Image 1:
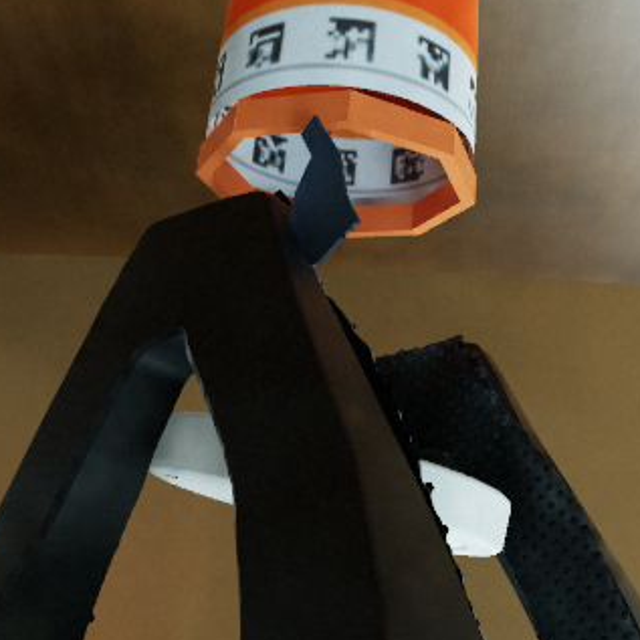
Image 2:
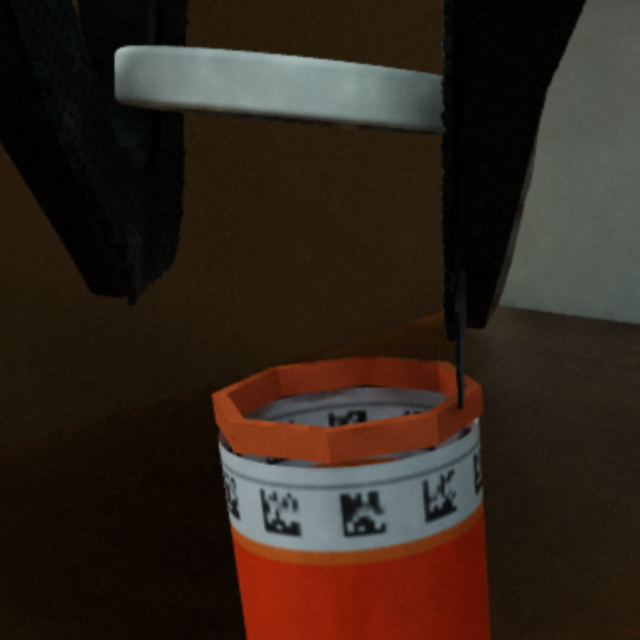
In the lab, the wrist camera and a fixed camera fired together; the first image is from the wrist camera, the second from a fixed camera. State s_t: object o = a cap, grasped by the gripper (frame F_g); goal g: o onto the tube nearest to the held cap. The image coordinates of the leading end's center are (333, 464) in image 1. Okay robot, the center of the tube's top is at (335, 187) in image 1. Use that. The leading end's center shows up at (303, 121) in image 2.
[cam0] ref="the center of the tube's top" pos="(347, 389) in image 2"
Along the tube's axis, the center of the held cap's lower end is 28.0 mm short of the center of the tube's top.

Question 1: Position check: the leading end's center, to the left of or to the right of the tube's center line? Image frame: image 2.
Left
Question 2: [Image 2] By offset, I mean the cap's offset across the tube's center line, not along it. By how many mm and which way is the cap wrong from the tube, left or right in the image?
2 mm left
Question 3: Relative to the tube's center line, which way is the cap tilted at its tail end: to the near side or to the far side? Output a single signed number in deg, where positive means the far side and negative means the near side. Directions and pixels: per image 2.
+5
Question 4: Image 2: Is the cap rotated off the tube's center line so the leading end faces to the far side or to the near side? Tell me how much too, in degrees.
Near side, 5 deg
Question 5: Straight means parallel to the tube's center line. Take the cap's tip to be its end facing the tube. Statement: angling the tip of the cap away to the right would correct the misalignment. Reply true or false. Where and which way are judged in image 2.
true
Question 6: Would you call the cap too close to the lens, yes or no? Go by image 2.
Yes
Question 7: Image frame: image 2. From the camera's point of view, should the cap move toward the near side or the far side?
Toward the far side.
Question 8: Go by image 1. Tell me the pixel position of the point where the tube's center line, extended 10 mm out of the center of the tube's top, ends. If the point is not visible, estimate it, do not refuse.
(327, 280)
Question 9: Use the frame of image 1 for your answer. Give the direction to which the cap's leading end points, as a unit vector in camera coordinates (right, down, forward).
[0.23, -0.94, 0.25]
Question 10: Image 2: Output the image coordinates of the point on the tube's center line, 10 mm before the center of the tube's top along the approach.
(338, 298)
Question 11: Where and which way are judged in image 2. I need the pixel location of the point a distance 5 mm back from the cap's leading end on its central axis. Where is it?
(303, 68)
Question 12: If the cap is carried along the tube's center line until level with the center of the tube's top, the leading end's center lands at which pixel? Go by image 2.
(331, 394)
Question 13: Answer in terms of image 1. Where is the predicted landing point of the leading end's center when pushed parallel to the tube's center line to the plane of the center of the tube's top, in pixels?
(357, 190)
